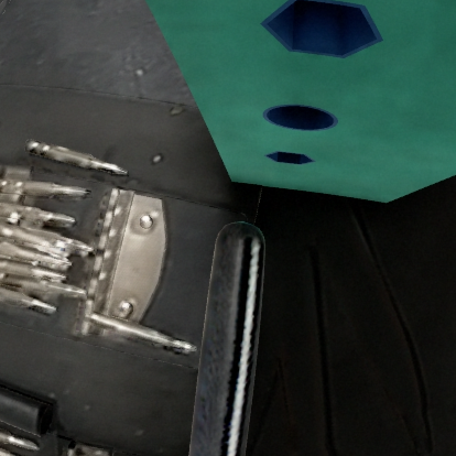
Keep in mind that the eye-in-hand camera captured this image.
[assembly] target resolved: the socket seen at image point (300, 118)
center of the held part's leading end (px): x=242, y=221
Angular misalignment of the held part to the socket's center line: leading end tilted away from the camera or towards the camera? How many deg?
6 deg away
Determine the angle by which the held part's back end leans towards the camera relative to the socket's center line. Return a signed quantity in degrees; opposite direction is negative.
6
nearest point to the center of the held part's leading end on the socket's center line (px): x=290, y=232
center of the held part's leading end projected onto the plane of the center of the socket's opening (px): x=255, y=87
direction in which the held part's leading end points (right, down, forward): [0.10, -0.99, -0.04]
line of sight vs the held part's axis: 80 deg
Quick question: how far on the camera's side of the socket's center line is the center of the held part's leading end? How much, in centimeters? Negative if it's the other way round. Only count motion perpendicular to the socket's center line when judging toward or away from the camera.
0.9
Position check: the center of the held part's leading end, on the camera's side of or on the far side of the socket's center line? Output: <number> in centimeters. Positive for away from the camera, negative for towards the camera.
-0.9
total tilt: 6 deg
